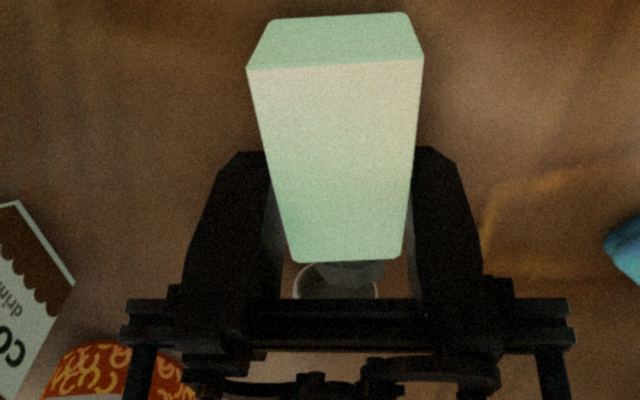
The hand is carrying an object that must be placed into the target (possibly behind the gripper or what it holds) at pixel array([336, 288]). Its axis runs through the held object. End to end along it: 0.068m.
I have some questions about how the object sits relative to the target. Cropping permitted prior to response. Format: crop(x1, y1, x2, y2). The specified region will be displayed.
crop(170, 10, 560, 400)
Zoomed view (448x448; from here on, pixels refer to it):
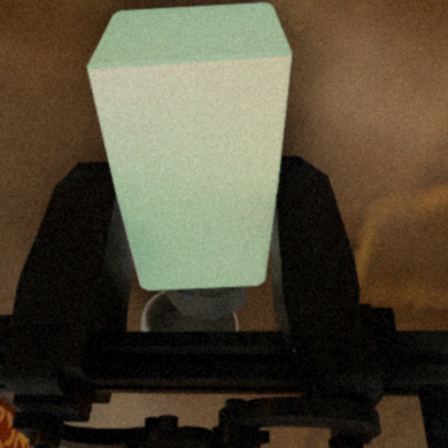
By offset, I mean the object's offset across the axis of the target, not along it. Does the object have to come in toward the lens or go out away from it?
out
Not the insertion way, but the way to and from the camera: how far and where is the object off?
3 mm too close to the camera
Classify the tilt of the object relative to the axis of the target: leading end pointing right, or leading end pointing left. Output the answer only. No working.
Right
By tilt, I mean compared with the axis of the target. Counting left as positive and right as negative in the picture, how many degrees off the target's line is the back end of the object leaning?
9°
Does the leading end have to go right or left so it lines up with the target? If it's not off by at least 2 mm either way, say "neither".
Left
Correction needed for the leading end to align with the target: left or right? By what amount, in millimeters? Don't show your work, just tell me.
3 mm left
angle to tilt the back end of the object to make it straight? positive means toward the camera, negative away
+3°
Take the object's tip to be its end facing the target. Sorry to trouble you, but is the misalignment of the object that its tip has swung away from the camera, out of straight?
No
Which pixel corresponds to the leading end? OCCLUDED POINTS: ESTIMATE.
(208, 289)
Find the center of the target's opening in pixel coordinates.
(190, 319)
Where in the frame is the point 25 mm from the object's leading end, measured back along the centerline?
(204, 210)
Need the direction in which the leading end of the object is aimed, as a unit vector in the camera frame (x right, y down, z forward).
[0.07, 0.82, 0.56]
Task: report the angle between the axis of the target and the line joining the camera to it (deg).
42
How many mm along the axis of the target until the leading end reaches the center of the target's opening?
16 mm
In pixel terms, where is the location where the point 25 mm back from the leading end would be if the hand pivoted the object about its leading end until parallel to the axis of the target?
(221, 214)
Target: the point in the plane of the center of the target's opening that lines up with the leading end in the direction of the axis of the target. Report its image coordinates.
(201, 329)
